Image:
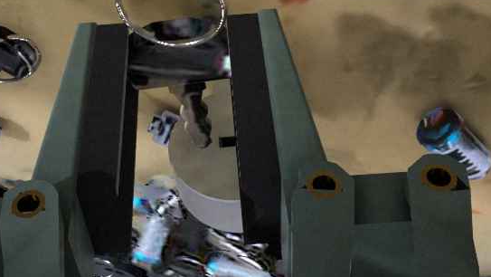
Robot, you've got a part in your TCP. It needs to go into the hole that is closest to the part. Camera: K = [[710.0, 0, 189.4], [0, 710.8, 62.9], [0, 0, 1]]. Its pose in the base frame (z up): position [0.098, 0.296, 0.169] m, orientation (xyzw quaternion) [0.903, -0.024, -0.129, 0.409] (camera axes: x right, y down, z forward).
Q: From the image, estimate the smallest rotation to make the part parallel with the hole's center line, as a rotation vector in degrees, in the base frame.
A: [-6, 0, 1]
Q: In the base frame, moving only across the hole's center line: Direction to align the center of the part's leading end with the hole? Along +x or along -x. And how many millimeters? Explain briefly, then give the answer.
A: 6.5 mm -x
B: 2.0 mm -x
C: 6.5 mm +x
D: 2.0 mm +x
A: Move right ≈ 9.8 mm, along [0.94, 0.00, -0.34]
Move to the far side ≈ 7.9 mm, along [-0.34, 0.00, -0.94]
x: 9.8 × 0.94 + 7.9 × -0.34 = 6.5 mm
Final answer: C
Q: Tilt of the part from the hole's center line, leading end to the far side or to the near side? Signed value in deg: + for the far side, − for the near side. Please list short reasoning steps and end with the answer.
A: Leading end at (203, 145)
50 mm back along its center line: (175, 40)
If it were straight, that would be at (175, 24)
The difference has a component of 15.2 px to the near side
At about 2.95 px/mm, that's 15.2 / 2.95 = 5.2 mm
Its rear end leans asin(5.2 / 50) = 6° that way, so its leading end points to the far side
Final answer: +6
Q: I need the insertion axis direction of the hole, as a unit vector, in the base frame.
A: [0.00, -1.00, 0.00]
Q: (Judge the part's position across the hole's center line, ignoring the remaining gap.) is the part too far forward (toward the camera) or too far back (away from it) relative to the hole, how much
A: too far forward, 7.9 mm
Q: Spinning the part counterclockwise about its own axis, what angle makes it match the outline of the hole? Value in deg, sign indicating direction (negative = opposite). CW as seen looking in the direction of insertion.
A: -2
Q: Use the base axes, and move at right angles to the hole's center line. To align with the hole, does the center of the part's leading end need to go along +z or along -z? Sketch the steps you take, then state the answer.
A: Move right ≈ 9.8 mm, along [0.94, 0.00, -0.34]
Move to the far side ≈ 7.9 mm, along [-0.34, 0.00, -0.94]
z: 9.8 × -0.34 + 7.9 × -0.94 = -10.8 mm
Final answer: -z
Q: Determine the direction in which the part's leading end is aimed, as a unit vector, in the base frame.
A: [-0.02, -0.99, -0.10]
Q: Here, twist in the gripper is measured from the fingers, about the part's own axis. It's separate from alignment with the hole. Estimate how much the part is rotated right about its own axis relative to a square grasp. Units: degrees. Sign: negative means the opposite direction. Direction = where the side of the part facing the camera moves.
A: +1
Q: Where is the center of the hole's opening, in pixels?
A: (235, 141)
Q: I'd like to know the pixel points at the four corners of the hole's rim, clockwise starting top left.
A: (221, 137), (250, 135), (250, 144), (221, 147)
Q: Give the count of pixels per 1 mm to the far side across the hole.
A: 2.6
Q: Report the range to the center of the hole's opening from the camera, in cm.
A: 22.3 cm
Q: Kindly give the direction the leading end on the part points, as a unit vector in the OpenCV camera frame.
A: [0.15, 0.58, 0.80]
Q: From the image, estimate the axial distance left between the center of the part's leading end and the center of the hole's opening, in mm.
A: 12.0 mm
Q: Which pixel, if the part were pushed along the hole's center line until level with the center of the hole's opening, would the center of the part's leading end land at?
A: (208, 168)
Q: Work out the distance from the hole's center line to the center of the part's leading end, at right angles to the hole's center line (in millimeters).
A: 12.6 mm
